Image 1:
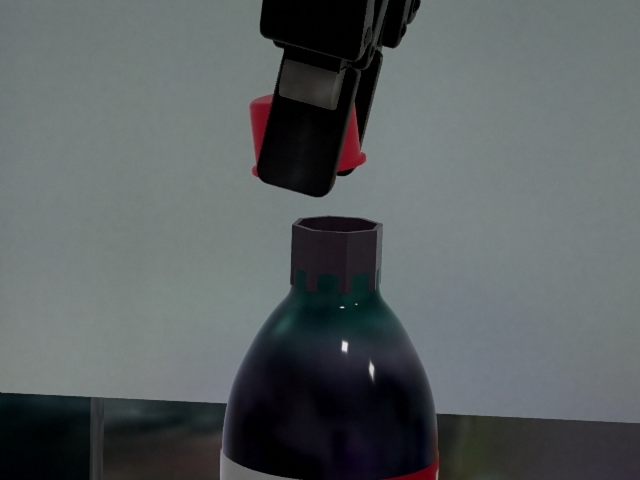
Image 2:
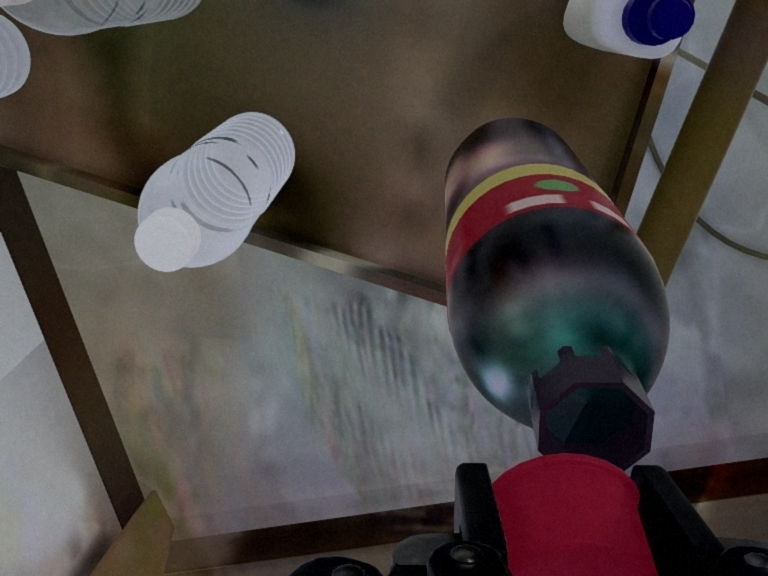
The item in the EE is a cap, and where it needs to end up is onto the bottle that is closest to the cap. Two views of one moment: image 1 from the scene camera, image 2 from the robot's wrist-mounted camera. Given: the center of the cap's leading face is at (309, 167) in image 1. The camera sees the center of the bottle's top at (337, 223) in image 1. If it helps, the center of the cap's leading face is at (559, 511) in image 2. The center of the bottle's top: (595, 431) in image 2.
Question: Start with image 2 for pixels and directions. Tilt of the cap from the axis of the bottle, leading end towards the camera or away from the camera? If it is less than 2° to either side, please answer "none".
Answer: towards
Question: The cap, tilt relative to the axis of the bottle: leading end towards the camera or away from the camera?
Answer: towards
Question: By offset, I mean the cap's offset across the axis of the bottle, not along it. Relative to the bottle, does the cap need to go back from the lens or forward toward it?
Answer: Forward toward the lens, 7.3 mm.
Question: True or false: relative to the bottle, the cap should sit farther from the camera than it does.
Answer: False
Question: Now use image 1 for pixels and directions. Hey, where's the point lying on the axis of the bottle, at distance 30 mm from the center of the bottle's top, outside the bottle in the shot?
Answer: (342, 118)
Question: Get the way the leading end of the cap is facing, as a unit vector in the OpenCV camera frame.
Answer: [0.12, 0.98, 0.19]
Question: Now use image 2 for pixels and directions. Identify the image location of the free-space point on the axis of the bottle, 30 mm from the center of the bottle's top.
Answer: (627, 522)
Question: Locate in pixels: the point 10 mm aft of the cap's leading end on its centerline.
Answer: (567, 550)
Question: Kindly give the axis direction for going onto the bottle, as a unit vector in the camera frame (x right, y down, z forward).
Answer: [0.06, -0.37, 0.93]
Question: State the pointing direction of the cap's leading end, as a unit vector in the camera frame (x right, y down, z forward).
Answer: [0.04, -0.51, 0.86]
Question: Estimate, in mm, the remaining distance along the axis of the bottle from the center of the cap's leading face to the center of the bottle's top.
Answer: 13.7 mm
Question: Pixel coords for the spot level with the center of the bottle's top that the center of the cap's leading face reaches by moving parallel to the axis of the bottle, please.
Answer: (550, 472)
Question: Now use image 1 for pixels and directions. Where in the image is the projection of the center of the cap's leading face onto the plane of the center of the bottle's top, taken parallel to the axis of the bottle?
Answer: (307, 214)
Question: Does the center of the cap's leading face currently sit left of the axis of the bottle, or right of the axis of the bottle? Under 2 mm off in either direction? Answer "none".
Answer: left
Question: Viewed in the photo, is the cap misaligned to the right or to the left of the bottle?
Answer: Left
